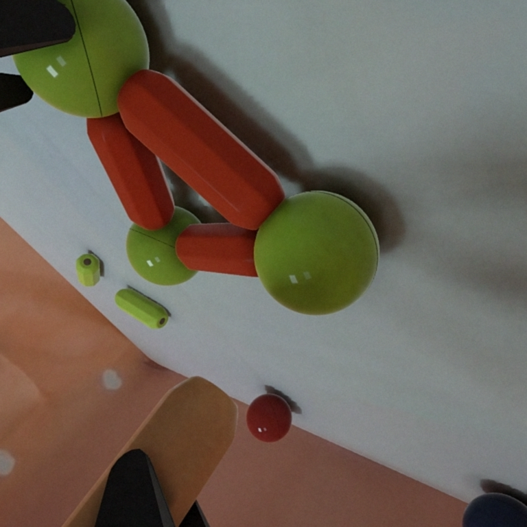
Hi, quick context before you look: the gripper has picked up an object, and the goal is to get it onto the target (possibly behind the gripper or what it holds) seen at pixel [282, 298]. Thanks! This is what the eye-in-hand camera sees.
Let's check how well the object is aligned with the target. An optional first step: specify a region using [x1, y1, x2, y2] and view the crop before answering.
[130, 250, 360, 480]
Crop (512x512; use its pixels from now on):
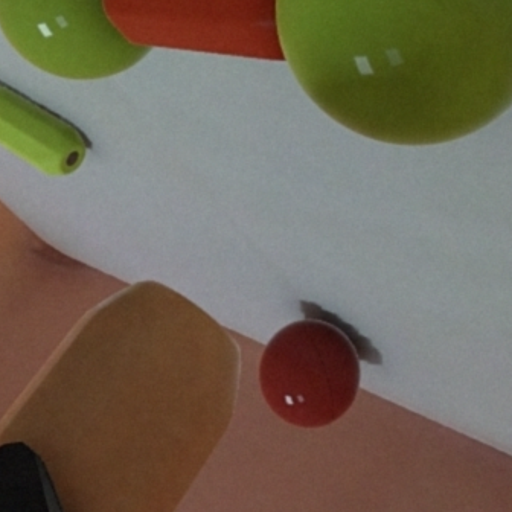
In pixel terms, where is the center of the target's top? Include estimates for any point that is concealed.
(338, 107)
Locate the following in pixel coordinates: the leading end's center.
(326, 127)
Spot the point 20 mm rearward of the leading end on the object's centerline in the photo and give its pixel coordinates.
(228, 265)
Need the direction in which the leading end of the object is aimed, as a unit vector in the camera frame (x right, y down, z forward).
[0.54, -0.69, 0.48]
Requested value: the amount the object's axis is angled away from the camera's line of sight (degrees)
65.4
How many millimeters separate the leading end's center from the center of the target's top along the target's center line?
2.3 mm
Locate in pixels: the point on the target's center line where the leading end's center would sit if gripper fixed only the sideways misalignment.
(327, 121)
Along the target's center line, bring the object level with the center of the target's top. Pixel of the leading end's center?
(336, 113)
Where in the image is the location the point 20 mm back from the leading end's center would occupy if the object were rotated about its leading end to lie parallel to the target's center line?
(224, 263)
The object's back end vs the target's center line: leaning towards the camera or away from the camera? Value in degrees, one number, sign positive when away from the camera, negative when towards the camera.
-1.4
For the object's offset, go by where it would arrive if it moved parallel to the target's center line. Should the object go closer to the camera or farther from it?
Closer
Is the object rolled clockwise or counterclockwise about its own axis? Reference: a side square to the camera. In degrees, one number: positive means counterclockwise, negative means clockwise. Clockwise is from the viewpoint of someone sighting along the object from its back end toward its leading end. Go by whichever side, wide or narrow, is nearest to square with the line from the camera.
-12.8
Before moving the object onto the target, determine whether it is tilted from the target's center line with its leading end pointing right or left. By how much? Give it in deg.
1.3° left
